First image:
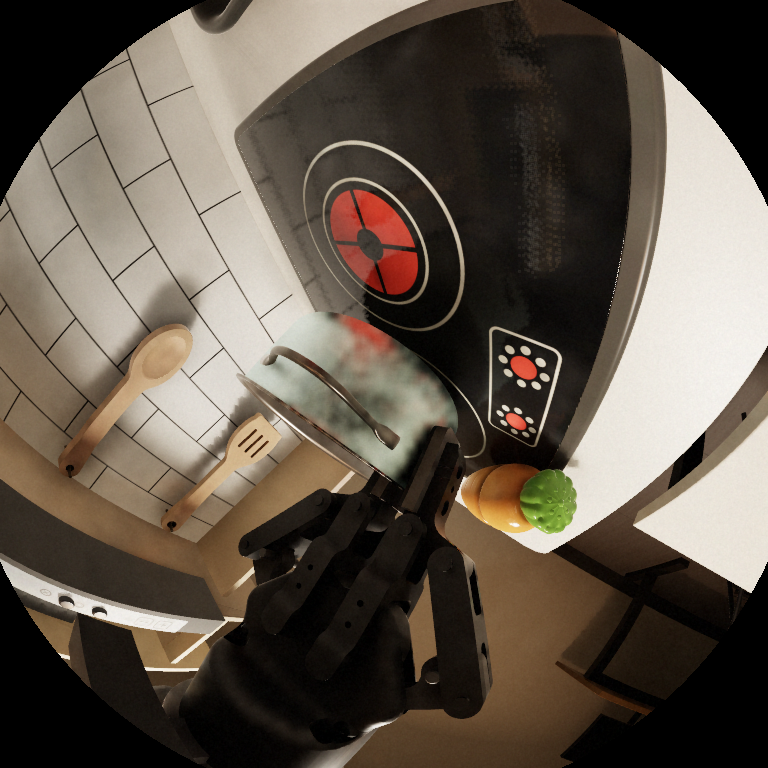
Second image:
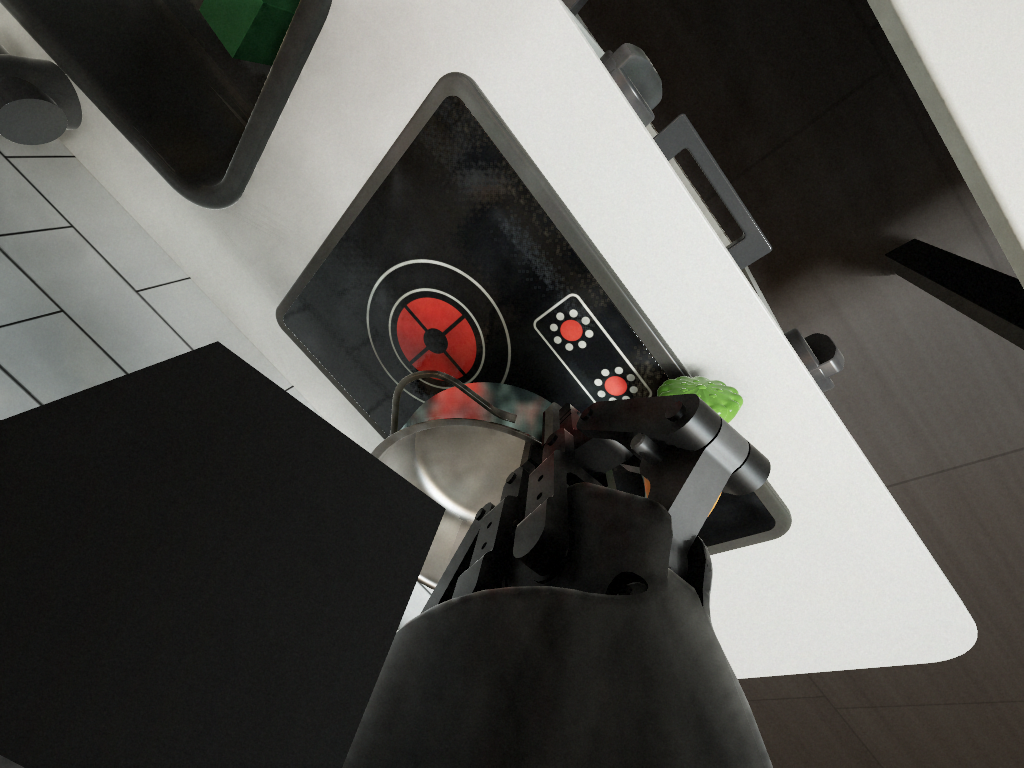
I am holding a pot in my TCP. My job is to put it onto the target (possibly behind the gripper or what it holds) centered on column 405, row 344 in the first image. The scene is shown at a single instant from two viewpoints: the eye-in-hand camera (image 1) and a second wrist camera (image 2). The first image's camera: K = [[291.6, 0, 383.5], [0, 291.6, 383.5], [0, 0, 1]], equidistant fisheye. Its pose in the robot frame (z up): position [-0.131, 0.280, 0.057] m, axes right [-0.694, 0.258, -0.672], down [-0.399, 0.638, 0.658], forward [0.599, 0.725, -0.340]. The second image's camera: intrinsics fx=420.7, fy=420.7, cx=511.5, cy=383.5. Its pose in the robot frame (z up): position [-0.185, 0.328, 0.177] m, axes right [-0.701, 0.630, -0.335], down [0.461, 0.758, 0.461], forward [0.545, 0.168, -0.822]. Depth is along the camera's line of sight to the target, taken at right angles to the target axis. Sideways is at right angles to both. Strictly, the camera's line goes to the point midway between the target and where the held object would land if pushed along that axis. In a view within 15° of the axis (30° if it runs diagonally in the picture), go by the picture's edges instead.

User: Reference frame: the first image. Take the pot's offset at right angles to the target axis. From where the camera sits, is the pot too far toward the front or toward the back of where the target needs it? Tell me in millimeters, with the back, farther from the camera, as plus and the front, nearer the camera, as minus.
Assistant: +23.2 mm
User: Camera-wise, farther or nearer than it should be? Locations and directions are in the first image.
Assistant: Farther
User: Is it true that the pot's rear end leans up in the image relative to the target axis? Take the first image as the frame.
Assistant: no
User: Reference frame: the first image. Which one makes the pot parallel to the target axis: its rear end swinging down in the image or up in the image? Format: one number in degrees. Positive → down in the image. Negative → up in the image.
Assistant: -10
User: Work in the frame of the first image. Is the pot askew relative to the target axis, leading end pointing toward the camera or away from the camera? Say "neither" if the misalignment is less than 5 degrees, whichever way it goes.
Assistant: neither
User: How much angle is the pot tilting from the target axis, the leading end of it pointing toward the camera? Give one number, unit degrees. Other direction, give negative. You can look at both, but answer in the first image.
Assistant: -1
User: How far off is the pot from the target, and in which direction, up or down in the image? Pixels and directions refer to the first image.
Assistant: 1.5 mm down
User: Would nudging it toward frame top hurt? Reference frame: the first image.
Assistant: No
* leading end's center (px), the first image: x=378, y=374
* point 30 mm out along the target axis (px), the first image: x=365, y=382
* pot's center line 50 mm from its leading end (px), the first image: x=327, y=446
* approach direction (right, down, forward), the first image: [0.67, -0.66, 0.34]
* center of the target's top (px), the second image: x=503, y=412
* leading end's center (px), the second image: x=497, y=458
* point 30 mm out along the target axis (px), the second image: x=483, y=442
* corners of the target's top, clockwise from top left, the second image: x=451, y=86, x=781, y=528, x=532, y=593, x=280, y=319
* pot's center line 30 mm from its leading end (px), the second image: x=486, y=494
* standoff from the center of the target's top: 14.1 mm
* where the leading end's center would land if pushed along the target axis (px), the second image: x=506, y=444
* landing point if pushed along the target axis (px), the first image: x=394, y=359
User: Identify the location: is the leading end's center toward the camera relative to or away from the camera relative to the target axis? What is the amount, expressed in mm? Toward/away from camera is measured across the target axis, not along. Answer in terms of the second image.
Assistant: away, 20.1 mm
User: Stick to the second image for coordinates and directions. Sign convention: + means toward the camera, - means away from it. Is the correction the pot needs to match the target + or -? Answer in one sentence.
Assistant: The correction is +.
